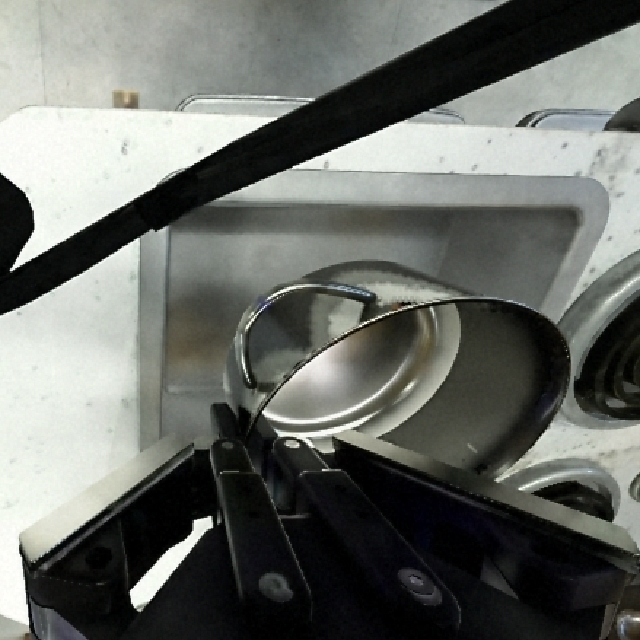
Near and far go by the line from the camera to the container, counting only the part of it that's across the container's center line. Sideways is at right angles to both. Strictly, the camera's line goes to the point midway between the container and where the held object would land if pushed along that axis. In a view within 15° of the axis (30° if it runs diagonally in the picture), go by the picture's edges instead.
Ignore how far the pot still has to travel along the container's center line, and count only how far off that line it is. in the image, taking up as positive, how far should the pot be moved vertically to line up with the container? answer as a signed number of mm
+14 mm
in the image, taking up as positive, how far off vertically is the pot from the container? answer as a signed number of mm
-14 mm
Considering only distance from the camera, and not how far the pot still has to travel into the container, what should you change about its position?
Move it farther from the camera
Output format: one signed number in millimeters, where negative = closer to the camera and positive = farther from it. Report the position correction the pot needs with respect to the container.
19
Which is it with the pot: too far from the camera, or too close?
Too close to the camera, 19 mm.
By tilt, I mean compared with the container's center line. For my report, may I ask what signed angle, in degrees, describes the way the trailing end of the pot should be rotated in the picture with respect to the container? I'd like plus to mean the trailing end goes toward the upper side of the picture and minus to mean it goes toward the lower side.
+6°
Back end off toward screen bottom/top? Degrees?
Toward screen bottom, 6°
